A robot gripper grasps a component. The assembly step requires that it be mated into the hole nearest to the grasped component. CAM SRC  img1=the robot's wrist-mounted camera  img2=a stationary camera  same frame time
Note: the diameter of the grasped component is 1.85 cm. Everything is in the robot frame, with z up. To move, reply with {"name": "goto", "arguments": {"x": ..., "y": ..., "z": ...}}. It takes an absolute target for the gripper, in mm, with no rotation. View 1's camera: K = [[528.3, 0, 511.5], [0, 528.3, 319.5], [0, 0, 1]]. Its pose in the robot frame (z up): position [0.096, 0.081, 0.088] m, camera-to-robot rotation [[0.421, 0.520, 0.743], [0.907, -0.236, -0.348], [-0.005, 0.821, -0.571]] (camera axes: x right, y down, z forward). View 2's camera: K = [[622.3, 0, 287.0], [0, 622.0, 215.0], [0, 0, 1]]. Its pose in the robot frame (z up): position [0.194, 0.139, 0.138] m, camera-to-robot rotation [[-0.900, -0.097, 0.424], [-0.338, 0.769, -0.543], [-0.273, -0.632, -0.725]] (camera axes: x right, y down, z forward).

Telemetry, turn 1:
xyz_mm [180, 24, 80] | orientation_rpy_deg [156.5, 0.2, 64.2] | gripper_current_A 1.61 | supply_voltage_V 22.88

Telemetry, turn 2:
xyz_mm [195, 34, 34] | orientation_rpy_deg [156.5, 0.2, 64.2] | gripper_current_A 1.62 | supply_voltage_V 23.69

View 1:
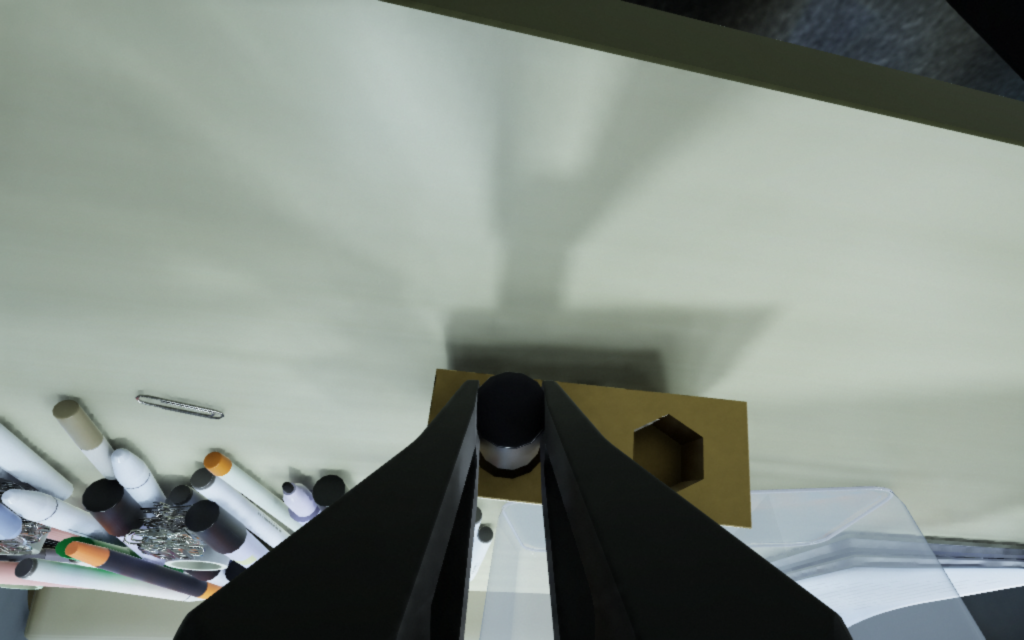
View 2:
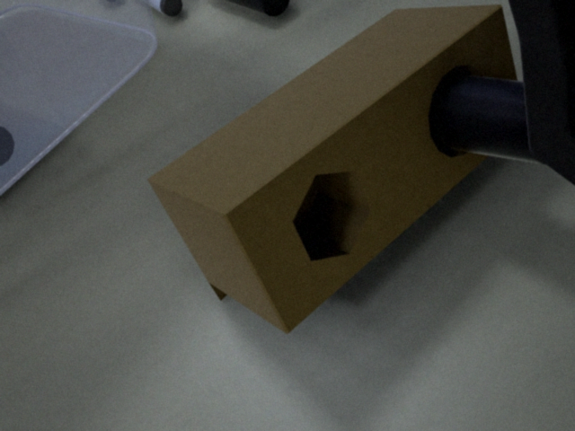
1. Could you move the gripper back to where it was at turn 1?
{"name": "goto", "arguments": {"x": 180, "y": 24, "z": 80}}

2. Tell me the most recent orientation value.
[156.5, 0.2, 64.2]

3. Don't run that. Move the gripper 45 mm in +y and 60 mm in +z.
{"name": "goto", "arguments": {"x": 195, "y": 79, "z": 94}}
